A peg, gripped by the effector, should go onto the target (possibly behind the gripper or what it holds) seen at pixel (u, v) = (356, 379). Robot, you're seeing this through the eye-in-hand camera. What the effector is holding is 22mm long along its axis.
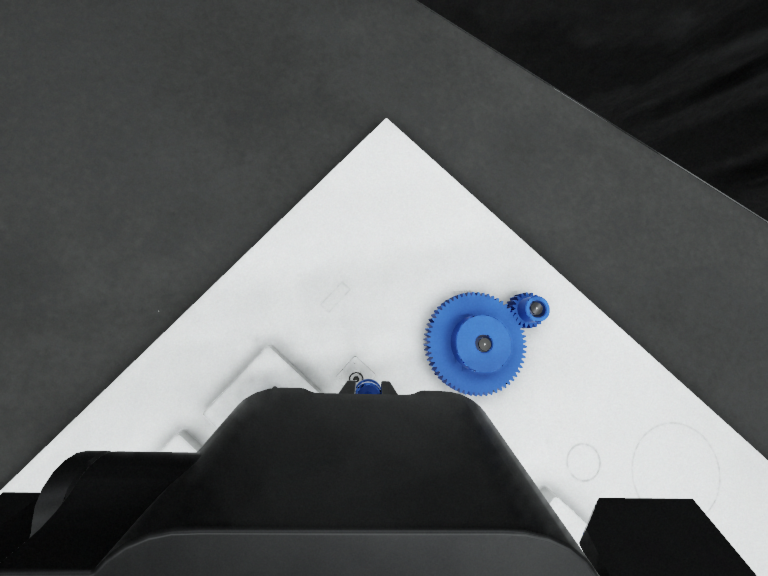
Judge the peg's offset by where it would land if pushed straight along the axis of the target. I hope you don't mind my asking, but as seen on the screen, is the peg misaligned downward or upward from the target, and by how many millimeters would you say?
Downward, 5 mm
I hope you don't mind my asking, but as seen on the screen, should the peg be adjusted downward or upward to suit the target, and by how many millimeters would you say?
Upward, 5 mm
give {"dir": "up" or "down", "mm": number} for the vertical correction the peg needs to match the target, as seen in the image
{"dir": "up", "mm": 5}
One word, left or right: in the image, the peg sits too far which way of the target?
right
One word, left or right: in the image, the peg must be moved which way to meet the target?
left
